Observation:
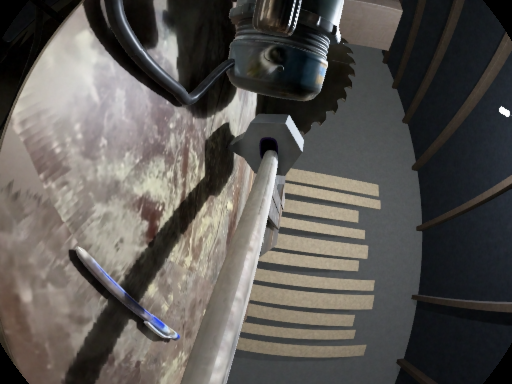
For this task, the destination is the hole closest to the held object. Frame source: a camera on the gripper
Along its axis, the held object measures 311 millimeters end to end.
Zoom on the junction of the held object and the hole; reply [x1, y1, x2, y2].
[220, 110, 320, 210]
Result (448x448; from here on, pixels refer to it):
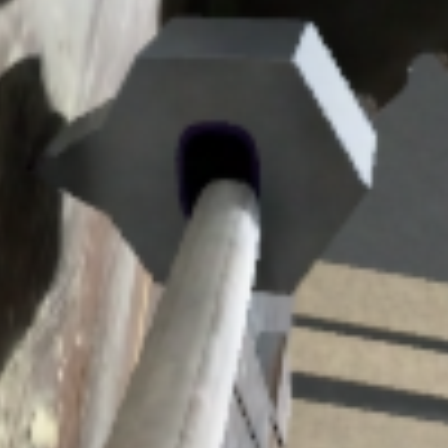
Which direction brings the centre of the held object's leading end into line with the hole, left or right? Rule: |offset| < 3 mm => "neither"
left
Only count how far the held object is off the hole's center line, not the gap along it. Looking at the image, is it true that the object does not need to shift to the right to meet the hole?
Yes
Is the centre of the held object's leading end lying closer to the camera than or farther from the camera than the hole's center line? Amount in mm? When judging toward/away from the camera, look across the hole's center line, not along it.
9.1 mm farther
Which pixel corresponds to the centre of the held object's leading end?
x=229, y=221
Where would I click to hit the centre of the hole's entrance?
x=218, y=179
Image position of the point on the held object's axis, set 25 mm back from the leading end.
x=217, y=265
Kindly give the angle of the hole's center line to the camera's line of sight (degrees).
27
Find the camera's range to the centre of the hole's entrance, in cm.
25.1 cm
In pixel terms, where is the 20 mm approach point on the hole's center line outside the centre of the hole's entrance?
x=202, y=212
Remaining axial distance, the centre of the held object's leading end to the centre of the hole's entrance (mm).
Unclear at this size: about 0 to 19 mm. A closer look would settle it.
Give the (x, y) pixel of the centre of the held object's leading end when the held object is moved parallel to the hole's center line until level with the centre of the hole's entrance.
x=230, y=217
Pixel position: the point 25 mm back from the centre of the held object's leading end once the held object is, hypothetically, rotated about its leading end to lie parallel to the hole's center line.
x=210, y=266
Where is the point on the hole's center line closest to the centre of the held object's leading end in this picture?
x=216, y=183
